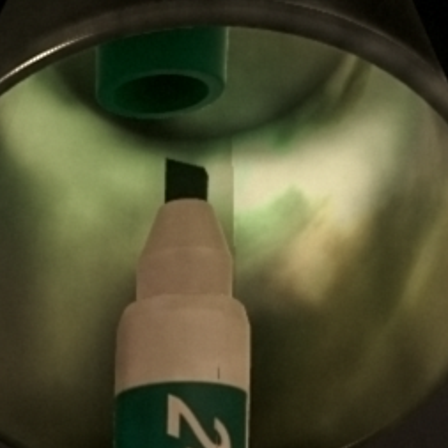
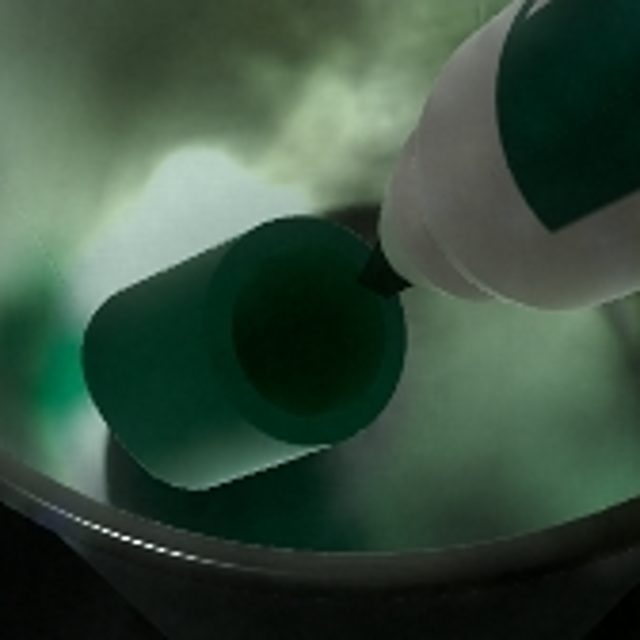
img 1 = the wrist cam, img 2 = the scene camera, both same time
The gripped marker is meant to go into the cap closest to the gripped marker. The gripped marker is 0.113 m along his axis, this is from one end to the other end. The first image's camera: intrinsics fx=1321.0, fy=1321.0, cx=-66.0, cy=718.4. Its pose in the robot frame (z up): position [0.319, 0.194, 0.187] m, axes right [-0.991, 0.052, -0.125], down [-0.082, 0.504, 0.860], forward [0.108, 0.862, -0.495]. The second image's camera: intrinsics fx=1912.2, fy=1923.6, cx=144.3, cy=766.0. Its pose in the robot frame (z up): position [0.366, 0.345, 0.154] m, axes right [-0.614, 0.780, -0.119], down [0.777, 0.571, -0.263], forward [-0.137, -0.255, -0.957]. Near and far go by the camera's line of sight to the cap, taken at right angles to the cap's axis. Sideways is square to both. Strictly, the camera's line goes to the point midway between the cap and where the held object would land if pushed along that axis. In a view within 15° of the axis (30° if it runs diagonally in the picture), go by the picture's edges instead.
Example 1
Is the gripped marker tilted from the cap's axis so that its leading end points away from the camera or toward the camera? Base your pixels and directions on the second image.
Away
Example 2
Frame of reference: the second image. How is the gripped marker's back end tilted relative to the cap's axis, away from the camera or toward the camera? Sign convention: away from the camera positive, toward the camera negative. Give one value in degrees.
-3
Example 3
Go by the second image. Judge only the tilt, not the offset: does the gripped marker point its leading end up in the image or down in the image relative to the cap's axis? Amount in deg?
Down, 3°
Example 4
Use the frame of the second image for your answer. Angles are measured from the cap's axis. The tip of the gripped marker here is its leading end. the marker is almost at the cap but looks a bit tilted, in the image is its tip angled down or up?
its tip is angled down.
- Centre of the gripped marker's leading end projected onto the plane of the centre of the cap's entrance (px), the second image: (320, 289)
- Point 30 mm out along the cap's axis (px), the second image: (553, 243)
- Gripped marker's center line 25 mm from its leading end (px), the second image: (576, 157)
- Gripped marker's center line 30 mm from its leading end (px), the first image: (176, 392)
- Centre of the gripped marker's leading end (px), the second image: (380, 265)
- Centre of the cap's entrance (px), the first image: (160, 94)
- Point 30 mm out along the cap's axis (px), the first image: (158, 331)
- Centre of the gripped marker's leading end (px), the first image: (182, 159)
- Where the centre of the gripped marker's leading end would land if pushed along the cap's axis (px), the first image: (183, 89)
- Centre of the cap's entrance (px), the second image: (309, 330)
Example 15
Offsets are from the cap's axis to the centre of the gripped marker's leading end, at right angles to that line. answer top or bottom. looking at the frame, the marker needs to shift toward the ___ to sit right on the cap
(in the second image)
bottom
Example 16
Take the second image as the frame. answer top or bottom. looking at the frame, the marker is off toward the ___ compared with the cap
top
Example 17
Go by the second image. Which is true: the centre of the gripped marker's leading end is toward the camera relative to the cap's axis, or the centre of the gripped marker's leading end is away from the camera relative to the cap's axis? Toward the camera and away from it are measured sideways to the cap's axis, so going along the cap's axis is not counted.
Away
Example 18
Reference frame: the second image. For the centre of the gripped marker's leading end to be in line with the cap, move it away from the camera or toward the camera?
Toward
